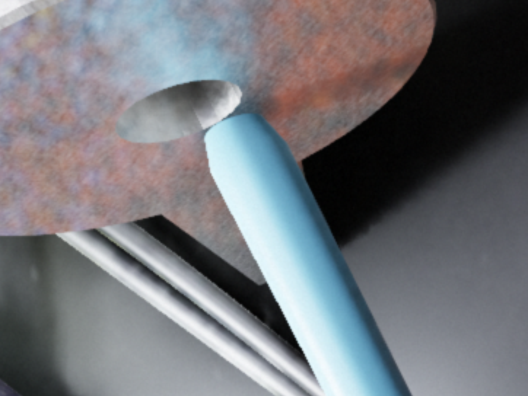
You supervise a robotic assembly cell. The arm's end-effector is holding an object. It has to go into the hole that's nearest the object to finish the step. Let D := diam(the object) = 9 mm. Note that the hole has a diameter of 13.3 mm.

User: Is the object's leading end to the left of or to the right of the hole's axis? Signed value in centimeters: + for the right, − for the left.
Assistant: 0.45
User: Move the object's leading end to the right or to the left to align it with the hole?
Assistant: left
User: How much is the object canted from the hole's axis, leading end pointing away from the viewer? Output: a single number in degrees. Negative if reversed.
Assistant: 0
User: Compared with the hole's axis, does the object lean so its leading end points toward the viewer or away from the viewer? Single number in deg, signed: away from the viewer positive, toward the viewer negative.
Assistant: 0
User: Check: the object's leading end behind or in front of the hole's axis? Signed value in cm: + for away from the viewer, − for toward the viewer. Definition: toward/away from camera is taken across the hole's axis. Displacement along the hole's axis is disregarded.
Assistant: 0.70
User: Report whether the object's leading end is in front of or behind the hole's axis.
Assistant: behind
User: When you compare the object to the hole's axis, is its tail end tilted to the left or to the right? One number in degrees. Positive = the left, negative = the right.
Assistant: -1
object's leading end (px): (234, 128)
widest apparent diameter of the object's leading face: 70 px
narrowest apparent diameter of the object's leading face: 26 px
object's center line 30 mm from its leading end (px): (357, 371)
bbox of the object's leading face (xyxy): [201, 111, 267, 145]
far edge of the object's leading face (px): (239, 140)
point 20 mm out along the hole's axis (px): (265, 286)
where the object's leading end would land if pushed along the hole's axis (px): (230, 121)
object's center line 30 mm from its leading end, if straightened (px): (353, 372)
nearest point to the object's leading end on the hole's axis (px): (183, 120)
